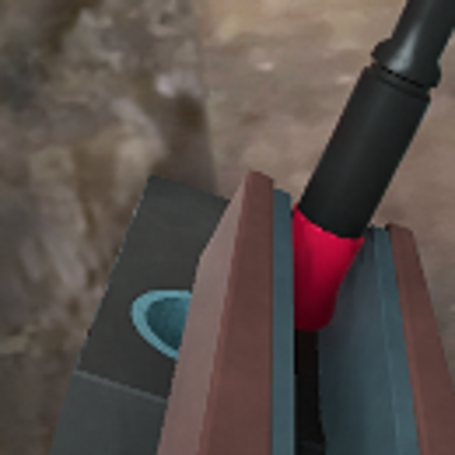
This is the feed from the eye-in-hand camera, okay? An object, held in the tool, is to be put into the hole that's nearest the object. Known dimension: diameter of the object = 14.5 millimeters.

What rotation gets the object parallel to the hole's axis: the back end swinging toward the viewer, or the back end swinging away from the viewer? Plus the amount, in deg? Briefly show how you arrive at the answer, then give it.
If it were straight, the object would be seen about 66° from end-on
It's seen about 65° from end-on
Its back end leans 66 - 65 = 1° toward the viewer, so its leading end points away from the viewer
=> 1° away
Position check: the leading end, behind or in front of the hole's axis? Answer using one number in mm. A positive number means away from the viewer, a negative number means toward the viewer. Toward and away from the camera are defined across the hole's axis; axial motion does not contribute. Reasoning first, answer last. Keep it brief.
Leading end at (287, 305), hole at (204, 330)
Gap along the axis ≈ 8.6 mm
Pushed straight in, it lands at (268, 350)
Its miss has a component of 5.1 px away from the viewer
Scale that way ≈ 2.9 px/mm
Offset = 5.1 / 2.9 = 1.8 mm
=> 1.8
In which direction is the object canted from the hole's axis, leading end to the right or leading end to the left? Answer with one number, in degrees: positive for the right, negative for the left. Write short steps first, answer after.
Leading end at (287, 305)
50 mm back along its center line: (431, 14)
If it were straight, that would be at (408, 3)
The difference has a component of 25.0 px to the right
At about 7.04 px/mm, that's 25.0 / 7.04 = 3.6 mm
Its back end leans asin(3.6 / 50) = 4° that way, so its leading end points to the left
=> -4
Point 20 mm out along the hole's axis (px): (245, 220)
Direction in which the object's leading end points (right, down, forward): [-0.40, 0.87, 0.30]
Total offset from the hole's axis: 10.9 mm
